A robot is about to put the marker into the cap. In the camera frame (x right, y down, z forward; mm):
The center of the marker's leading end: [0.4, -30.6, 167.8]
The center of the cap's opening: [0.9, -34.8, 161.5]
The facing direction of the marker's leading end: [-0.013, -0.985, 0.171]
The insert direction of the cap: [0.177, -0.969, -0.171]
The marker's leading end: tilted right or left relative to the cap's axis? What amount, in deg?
Left, 10 degrees
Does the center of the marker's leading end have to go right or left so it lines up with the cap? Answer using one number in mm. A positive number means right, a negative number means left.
-0.4
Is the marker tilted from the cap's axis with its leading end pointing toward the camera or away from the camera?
Away
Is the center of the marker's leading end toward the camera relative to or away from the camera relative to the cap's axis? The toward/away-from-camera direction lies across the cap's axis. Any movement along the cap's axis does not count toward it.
Away
